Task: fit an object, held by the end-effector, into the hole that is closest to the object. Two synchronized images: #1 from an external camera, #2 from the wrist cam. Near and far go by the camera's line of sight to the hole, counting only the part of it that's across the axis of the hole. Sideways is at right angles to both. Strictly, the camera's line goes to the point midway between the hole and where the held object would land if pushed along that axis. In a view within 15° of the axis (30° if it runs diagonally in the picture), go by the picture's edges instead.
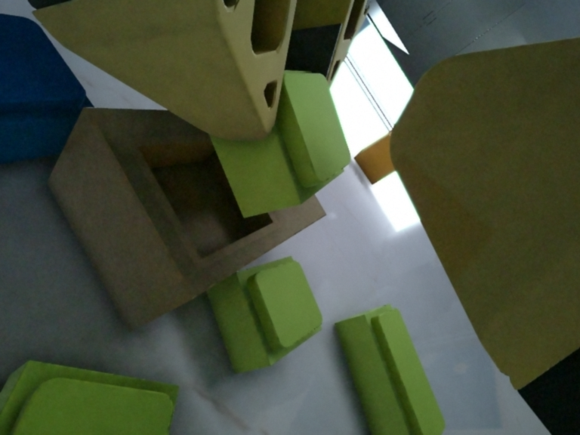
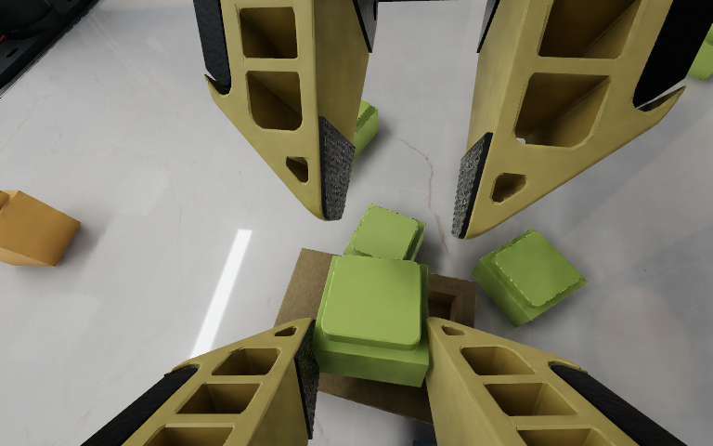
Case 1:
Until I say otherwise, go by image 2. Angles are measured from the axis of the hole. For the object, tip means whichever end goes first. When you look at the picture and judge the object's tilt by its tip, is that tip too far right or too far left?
The tip is too far left.
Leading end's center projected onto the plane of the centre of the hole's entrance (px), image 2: (375, 334)
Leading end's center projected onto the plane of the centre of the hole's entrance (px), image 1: (232, 170)

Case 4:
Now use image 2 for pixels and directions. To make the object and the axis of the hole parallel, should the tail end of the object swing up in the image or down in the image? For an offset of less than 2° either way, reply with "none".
Down

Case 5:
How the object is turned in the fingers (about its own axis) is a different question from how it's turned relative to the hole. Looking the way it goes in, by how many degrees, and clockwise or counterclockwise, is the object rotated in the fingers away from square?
It's rotated 8° clockwise away from square.

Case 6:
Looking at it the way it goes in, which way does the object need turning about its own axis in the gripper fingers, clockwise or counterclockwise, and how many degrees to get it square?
8° counterclockwise

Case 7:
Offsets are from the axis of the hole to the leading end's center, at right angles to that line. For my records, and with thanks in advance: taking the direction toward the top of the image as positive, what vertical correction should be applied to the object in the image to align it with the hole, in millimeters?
+2 mm

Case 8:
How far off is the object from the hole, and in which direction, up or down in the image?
2 mm down
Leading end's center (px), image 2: (374, 329)
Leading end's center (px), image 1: (254, 151)
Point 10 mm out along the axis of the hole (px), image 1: (235, 172)

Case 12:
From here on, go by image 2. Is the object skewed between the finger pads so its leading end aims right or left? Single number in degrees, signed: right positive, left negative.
0
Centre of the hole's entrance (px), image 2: (408, 328)
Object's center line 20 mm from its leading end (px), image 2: (374, 300)
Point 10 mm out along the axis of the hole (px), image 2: (409, 323)

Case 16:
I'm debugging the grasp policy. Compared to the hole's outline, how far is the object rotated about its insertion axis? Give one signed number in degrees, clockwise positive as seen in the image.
-7°

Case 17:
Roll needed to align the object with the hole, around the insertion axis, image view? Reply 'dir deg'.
cw 7
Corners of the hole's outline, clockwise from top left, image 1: (137, 146), (225, 139), (273, 222), (201, 258)
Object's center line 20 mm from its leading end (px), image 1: (310, 129)
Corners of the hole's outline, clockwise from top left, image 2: (375, 279), (457, 295), (448, 388), (356, 363)
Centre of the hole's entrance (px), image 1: (215, 189)
